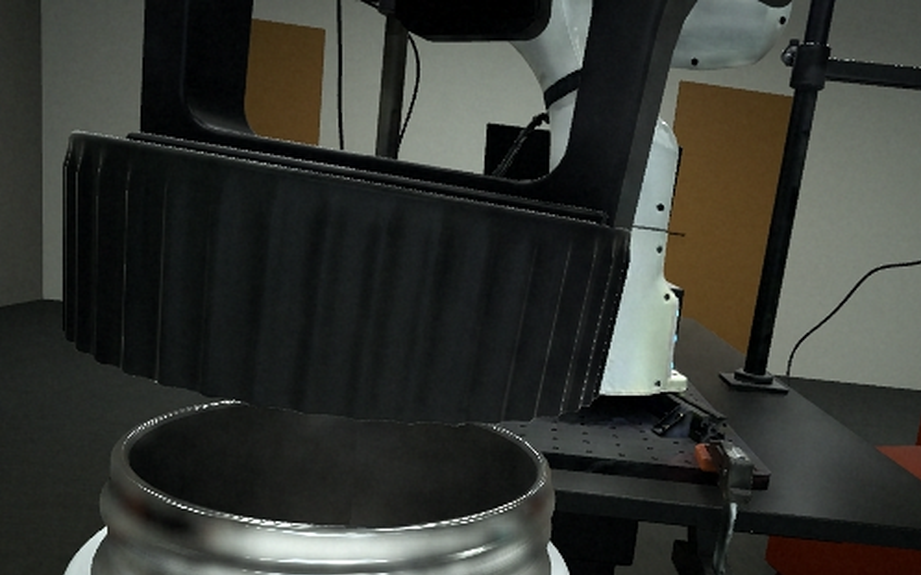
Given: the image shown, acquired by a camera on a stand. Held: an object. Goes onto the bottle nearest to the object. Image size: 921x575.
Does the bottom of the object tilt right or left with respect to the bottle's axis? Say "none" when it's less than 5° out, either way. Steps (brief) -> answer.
Bottom at (356, 349)
30 mm back along its center line: (384, 124)
If it were straight, that would be at (374, 123)
The difference has a component of 9.7 px right
At about 7.97 px/mm, that's 9.7 / 7.97 = 1.2 mm
Its back end leans asin(1.2 / 30) = 2° that way, so its bottom points left
=> none
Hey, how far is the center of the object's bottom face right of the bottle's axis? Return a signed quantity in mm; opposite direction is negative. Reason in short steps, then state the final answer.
Bottom at (356, 349), bottle at (347, 445)
Gap along the axis ≈ 13.5 mm
Pushed straight on, it lands at (348, 443)
Its miss has a component of 0.8 px right
Scale that way ≈ 7.39 px/mm
Offset = 0.8 / 7.39 = 0.1 mm
=> 0.1
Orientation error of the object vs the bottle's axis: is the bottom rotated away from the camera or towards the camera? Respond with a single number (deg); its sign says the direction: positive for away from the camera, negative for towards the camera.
1
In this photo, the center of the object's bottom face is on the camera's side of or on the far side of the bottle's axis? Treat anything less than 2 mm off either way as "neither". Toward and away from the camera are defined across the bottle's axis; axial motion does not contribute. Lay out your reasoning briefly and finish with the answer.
Bottom at (356, 349), bottle at (347, 445)
Gap along the axis ≈ 13.5 mm
Pushed straight on, it lands at (348, 443)
Its miss has a component of 2.3 px away from the camera
Scale that way ≈ 2.18 px/mm
Offset = 2.3 / 2.18 = 1.1 mm
=> neither
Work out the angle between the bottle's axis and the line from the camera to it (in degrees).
72
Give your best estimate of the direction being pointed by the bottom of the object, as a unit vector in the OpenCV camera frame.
[-0.17, 0.97, 0.19]
